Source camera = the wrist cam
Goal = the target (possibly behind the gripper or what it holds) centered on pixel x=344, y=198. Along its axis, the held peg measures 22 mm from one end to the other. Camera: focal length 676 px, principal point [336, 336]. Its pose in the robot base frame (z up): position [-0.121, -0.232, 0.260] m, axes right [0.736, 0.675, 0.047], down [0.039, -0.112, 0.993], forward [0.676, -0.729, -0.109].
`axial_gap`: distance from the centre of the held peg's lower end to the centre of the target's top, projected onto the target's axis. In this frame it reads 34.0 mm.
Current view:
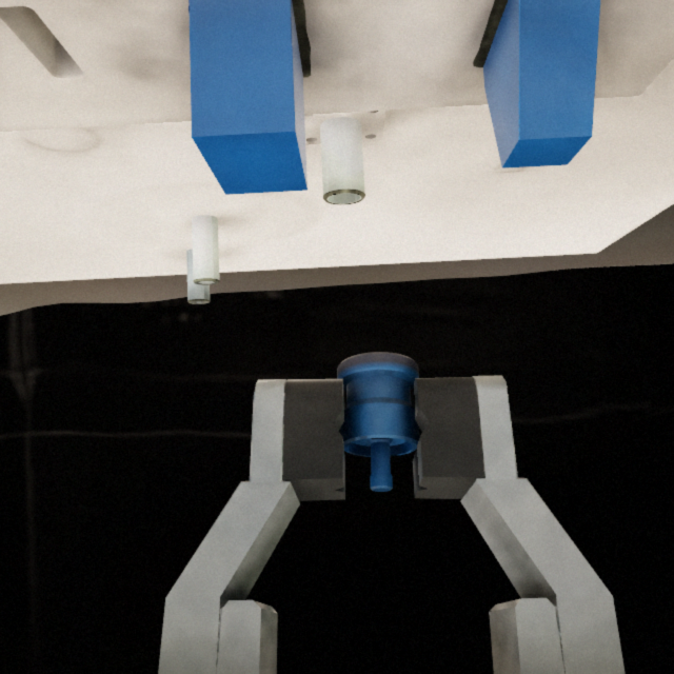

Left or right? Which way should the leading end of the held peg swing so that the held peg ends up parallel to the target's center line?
Left

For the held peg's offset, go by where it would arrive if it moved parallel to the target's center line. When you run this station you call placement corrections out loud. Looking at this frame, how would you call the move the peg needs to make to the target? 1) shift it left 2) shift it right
1

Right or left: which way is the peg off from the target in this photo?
It's off to the right.

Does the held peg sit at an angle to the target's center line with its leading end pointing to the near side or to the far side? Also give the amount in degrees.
18° to the far side

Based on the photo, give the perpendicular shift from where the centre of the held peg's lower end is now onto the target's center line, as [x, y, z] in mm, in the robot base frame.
[2.8, -9.3, 0.0]

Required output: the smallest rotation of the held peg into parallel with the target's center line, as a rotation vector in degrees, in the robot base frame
[12, 14, 0]

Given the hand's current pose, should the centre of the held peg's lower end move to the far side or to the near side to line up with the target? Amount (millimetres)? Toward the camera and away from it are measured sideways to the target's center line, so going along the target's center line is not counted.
8.5 mm to the far side

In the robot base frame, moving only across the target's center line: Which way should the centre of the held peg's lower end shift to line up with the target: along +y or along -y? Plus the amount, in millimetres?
9.3 mm -y

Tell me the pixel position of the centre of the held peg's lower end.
[377, 366]

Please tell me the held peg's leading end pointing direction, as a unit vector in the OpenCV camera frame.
[0.00, -0.91, 0.41]

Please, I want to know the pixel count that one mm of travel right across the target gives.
5.1

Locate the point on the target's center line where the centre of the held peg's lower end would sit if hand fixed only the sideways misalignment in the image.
[352, 370]

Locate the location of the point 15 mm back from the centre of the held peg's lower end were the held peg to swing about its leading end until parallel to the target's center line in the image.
[382, 451]

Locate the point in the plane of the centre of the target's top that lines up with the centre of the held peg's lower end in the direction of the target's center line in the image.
[367, 182]

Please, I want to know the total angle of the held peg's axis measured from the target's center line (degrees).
18
